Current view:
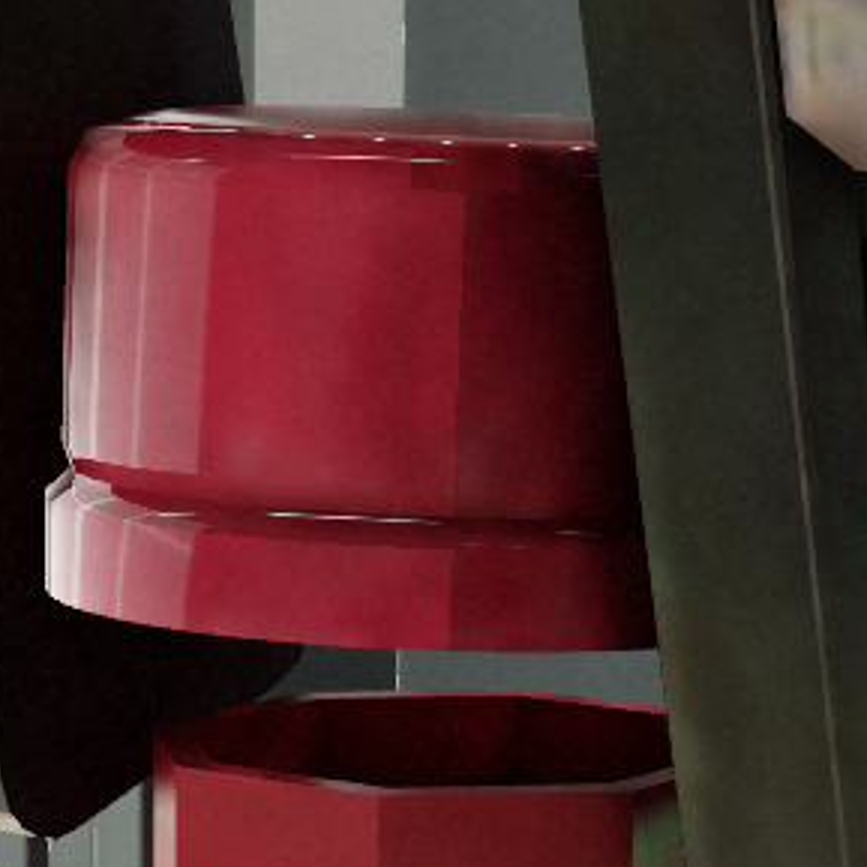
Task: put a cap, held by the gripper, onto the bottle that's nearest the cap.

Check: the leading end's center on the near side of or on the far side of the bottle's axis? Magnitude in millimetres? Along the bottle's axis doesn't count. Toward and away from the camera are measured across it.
1.5 mm to the near side
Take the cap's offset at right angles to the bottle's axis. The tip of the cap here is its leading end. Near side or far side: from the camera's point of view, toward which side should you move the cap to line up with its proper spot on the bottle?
Far side
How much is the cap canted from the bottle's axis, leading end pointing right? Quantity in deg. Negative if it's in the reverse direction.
-1
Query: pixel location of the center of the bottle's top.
[456, 738]
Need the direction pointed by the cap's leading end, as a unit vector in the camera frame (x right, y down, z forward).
[-0.04, 0.98, 0.17]
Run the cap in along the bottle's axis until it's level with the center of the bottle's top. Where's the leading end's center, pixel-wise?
[434, 745]
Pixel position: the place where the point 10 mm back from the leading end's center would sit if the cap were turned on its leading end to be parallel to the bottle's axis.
[438, 330]
